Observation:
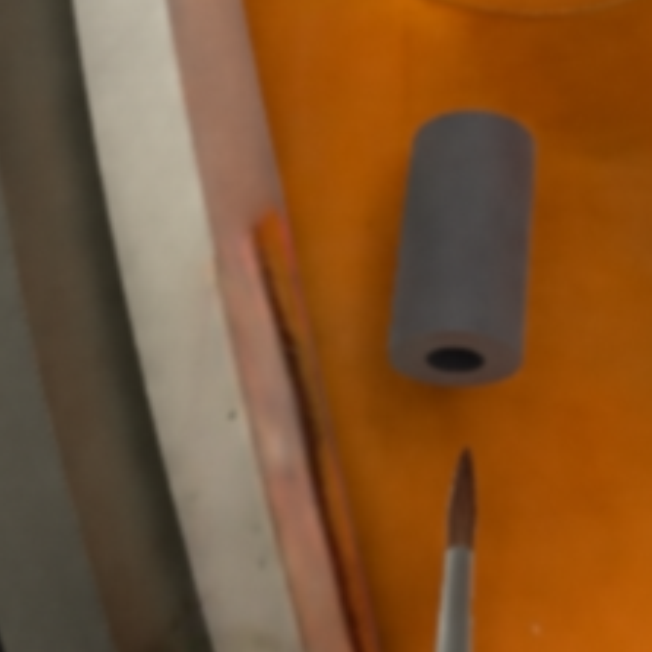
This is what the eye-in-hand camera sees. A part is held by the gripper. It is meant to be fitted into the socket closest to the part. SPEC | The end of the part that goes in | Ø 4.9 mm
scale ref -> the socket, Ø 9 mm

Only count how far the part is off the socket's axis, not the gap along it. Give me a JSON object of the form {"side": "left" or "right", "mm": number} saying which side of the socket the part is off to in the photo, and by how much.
{"side": "right", "mm": 3}
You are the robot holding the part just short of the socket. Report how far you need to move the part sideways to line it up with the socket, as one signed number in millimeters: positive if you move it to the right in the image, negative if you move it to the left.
-3 mm
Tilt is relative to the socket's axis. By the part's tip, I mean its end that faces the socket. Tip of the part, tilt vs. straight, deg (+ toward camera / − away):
-13.2°
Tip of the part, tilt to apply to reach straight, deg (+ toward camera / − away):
13.2°
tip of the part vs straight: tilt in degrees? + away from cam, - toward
+13.2°
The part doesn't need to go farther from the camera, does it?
Yes, it does.
